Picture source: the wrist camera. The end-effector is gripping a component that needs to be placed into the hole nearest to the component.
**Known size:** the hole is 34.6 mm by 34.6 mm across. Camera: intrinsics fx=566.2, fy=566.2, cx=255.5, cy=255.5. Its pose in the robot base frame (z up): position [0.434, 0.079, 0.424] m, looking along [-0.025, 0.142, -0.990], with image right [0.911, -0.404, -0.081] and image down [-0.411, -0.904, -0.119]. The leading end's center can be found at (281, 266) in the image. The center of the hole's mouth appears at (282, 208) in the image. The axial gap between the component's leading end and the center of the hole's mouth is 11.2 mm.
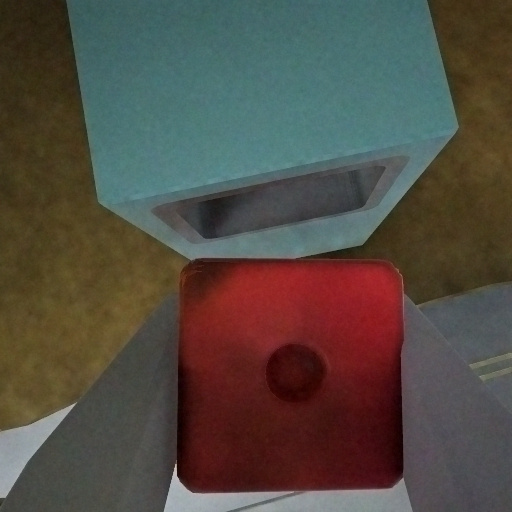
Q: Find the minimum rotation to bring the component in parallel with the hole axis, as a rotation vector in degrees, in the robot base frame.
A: [-1, 0, 11]

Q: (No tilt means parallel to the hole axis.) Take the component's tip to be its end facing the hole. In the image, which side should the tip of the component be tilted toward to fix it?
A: Left

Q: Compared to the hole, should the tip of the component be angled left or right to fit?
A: Left.

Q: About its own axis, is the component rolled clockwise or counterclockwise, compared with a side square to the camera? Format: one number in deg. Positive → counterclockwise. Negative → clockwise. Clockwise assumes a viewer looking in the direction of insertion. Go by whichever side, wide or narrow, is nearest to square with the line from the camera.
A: -7.0

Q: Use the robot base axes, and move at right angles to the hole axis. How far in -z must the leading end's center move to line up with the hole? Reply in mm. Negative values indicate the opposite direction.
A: 5

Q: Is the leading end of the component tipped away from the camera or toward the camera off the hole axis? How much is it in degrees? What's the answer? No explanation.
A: Toward, 0.9°

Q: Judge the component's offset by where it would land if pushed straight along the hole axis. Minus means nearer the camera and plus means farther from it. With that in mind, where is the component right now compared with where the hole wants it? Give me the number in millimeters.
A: -5 mm

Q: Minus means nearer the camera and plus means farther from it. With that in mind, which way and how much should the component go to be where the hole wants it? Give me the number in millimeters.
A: +5 mm

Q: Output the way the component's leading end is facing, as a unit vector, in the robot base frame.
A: [0.41, 0.91, 0.01]

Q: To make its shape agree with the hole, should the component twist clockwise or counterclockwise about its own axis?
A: Counterclockwise

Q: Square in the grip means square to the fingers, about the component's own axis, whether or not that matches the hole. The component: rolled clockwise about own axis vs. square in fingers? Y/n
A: Yes

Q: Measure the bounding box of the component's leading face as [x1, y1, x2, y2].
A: [181, 255, 404, 273]

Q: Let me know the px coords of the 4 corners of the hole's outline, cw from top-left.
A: (171, 207), (388, 163), (362, 208), (206, 240)

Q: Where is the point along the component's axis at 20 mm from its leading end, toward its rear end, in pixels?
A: (281, 382)

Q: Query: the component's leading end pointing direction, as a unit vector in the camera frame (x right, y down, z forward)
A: [0.00, -0.99, 0.11]

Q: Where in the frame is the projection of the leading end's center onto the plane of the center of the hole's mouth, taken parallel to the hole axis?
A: (268, 205)

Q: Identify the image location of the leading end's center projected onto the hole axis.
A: (293, 266)

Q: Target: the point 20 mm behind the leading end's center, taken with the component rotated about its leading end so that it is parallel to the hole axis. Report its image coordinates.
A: (303, 380)
